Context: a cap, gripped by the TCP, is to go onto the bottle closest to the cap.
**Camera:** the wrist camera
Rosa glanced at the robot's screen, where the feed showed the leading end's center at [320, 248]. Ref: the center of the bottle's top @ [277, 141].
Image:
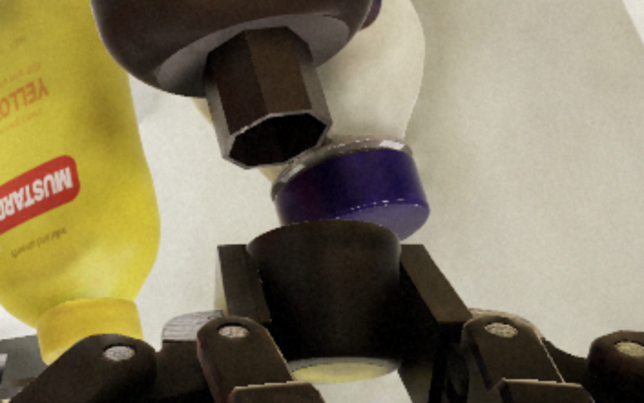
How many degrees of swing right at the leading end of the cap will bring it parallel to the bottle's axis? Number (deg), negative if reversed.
-11.5
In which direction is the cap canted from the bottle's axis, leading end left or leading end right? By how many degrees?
right, 11.5°
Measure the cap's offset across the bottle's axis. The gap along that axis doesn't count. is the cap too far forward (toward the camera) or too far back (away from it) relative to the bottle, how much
too far forward, 8 mm
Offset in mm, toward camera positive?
8 mm
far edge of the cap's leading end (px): [326, 271]
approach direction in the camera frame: [-0.21, -0.92, 0.33]
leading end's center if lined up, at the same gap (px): [312, 263]
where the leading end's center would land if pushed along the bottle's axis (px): [283, 121]
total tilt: 11.6°
